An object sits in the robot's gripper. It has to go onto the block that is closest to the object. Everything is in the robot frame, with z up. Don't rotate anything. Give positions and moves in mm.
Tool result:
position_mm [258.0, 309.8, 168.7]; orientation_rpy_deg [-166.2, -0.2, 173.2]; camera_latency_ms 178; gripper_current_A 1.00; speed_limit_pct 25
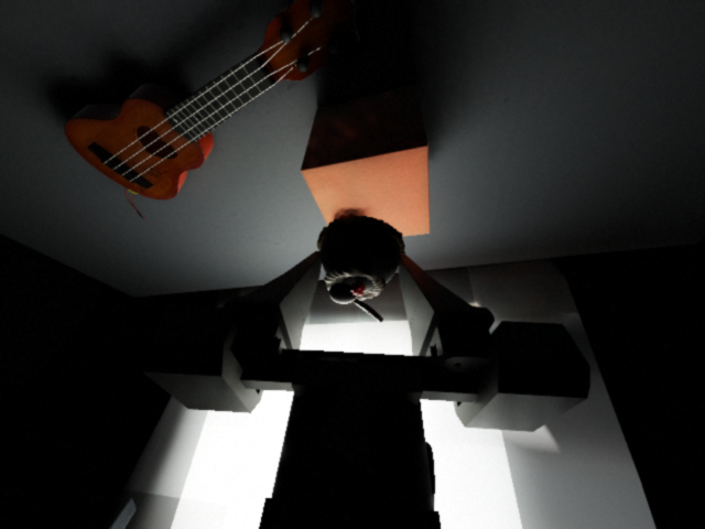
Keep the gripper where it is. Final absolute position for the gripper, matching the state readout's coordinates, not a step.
[258.0, 309.8, 168.7]
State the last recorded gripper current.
1.00 A
